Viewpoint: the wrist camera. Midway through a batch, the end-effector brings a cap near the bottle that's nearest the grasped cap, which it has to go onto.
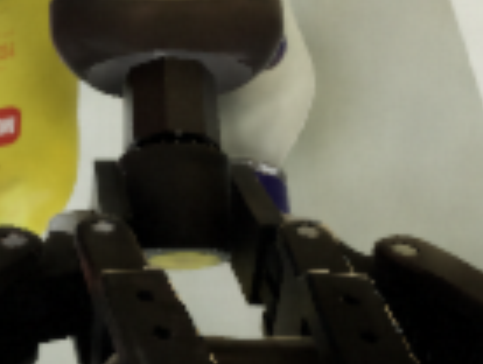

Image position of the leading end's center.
(171, 164)
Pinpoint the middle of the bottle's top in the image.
(172, 151)
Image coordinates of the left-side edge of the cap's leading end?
(113, 167)
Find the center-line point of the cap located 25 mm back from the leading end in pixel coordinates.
(176, 255)
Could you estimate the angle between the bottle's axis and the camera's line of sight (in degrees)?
67°
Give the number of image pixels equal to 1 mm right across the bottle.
3.7
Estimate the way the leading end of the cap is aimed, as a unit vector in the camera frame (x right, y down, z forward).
[0.00, -0.90, 0.44]
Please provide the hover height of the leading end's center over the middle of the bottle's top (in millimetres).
2.4 mm
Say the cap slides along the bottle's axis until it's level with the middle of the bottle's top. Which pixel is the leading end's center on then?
(171, 156)
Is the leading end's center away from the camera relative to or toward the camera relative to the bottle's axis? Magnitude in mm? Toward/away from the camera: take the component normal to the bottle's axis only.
Hard to tell from this view: somewhere between 1.0 mm toward and 9.0 mm away. A closer look or another angle would help.
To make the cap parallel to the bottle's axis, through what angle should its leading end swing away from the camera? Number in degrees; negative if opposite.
1
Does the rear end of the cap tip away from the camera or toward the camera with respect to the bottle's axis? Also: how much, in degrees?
Away, 1°
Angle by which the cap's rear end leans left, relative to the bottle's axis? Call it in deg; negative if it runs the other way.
0
